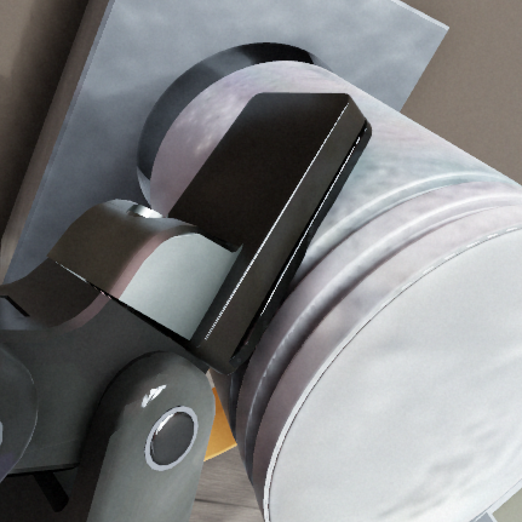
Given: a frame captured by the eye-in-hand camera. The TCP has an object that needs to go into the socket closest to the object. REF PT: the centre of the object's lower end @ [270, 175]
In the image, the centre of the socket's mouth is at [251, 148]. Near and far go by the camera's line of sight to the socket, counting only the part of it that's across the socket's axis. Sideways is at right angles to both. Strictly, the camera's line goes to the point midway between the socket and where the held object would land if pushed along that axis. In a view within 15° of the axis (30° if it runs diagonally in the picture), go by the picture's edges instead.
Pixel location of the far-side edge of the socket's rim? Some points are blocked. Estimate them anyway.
[294, 212]

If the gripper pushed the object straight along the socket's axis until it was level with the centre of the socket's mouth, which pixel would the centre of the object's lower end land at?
[250, 147]

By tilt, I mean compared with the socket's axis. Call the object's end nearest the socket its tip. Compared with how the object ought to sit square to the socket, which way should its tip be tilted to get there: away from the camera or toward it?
Toward it

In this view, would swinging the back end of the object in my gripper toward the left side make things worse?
No

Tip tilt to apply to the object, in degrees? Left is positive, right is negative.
-3°

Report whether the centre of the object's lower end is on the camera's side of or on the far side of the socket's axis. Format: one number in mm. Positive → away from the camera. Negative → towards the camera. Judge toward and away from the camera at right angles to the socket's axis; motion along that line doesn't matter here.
0

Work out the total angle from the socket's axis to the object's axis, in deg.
6°
